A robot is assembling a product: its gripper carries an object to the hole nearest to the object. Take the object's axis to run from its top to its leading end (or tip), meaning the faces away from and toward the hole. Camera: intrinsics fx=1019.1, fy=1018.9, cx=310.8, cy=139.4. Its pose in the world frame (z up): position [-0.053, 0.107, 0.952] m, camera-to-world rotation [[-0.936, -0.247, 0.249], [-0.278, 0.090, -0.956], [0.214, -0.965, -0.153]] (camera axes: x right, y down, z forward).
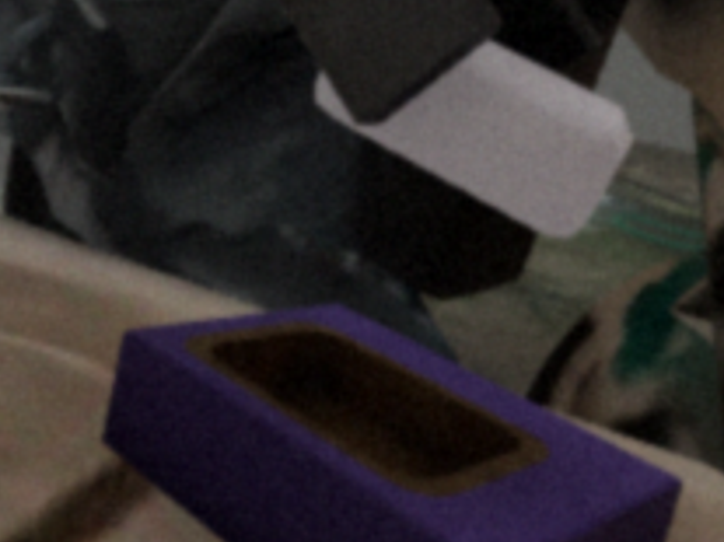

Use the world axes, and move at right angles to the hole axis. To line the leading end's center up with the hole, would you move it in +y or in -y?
+y

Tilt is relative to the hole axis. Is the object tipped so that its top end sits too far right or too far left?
right

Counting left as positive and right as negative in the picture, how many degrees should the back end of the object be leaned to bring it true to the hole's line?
13°

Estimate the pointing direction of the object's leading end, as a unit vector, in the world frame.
[0.23, -0.09, -0.97]

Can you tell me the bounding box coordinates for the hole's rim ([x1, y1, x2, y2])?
[194, 327, 535, 486]

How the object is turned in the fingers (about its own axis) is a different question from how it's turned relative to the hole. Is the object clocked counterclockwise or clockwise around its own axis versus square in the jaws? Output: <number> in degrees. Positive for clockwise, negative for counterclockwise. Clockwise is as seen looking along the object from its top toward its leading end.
-15

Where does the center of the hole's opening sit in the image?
(360, 394)

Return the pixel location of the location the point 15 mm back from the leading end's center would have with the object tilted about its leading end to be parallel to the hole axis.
(476, 55)

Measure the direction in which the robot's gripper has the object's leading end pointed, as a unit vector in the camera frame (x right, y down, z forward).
[-0.40, 0.87, 0.30]

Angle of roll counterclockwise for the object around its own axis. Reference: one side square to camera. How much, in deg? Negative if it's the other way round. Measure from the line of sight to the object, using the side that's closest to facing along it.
-8

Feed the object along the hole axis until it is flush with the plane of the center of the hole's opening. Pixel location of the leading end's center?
(396, 384)

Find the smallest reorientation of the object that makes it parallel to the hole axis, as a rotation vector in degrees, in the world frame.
[5, 14, 0]

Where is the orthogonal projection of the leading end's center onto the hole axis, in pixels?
(416, 160)

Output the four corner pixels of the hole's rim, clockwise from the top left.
(194, 346), (321, 327), (535, 443), (415, 486)

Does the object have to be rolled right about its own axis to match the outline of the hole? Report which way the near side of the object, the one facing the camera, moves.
No

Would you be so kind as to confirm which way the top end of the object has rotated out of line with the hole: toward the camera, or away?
Toward

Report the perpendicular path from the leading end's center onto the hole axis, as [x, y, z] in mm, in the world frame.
[3.5, 7.7, 0.0]

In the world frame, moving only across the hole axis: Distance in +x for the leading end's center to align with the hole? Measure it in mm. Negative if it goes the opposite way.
3.5

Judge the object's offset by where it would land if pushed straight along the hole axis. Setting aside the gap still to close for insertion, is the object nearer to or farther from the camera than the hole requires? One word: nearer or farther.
farther

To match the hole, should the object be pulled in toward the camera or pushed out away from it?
Pulled in

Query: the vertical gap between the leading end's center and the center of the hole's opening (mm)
33.8 mm

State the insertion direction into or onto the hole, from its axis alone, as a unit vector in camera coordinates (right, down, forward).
[-0.21, 0.96, 0.15]
